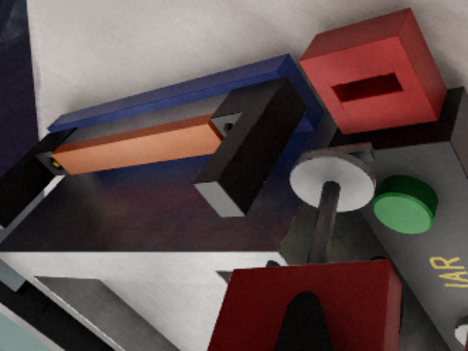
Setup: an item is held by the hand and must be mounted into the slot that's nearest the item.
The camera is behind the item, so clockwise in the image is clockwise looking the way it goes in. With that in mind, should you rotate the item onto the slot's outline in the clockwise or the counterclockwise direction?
Rotate it in the counterclockwise direction.

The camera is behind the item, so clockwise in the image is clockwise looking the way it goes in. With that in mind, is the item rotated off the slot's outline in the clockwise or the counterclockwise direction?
It's rotated off in the clockwise direction.

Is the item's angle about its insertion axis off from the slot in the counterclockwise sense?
No.

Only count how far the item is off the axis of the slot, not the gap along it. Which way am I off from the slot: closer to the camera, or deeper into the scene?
Closer to the camera.

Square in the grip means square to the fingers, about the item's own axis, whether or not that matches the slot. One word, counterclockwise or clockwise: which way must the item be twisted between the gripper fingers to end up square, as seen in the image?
counterclockwise

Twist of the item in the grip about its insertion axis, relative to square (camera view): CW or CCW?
CW

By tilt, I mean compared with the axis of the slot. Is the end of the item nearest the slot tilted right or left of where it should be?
left

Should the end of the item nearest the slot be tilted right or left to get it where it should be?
right
